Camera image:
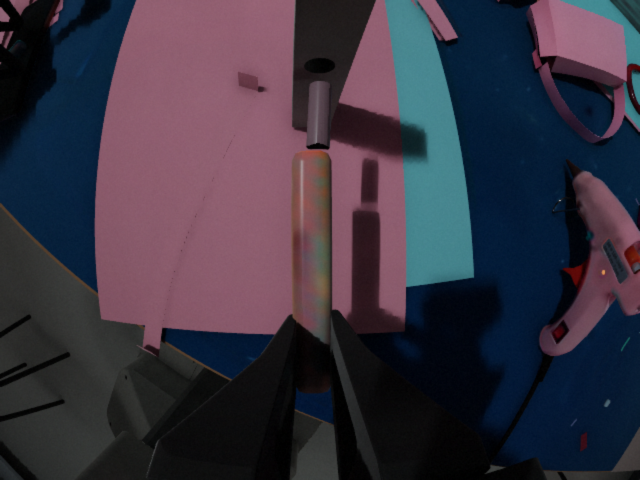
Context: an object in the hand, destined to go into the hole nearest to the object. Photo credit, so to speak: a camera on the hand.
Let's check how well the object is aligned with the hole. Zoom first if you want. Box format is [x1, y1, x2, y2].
[250, 30, 390, 170]
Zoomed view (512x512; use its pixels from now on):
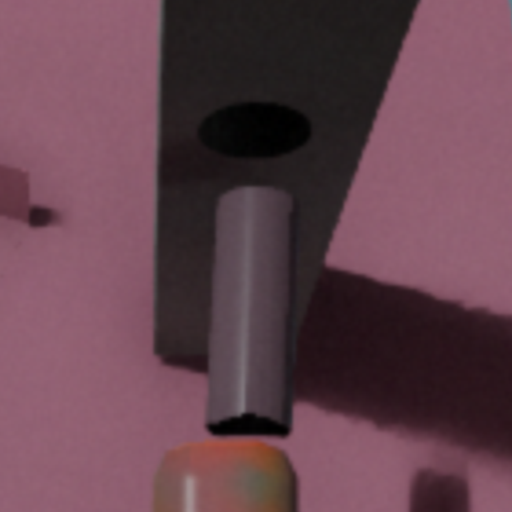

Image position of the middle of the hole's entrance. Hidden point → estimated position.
(255, 131)

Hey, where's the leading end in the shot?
(258, 203)

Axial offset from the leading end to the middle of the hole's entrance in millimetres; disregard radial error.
7.9 mm

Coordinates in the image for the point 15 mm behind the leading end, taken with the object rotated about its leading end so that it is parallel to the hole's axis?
(261, 328)

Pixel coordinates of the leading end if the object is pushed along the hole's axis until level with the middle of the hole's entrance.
(256, 143)

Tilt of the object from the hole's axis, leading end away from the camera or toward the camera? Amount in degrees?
1.4° toward

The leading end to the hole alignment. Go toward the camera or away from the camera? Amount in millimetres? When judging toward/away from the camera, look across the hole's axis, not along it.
2.6 mm toward

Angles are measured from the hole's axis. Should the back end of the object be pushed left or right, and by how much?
Right, 1.5°
